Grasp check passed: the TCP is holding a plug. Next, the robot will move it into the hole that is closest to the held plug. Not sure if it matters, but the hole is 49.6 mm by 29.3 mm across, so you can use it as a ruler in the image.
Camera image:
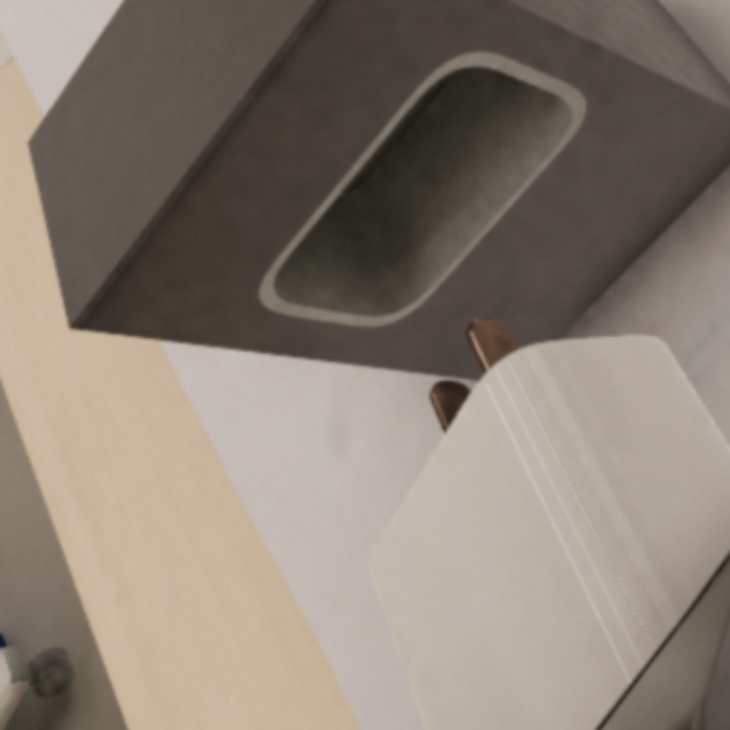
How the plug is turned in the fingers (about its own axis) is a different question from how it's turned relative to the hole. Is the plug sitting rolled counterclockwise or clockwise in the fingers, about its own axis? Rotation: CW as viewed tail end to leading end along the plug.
counterclockwise
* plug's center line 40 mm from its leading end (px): (594, 632)
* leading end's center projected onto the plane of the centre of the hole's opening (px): (395, 217)
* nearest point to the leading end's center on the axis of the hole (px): (494, 334)
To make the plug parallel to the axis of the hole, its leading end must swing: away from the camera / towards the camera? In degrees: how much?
towards, 1°
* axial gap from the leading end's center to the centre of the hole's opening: 2.6 cm
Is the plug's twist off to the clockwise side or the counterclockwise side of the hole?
counterclockwise
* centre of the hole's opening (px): (424, 202)
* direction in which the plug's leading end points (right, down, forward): [-0.39, -0.65, 0.65]
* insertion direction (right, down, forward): [-0.42, -0.66, 0.63]
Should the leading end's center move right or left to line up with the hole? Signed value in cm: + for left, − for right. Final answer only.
-0.5
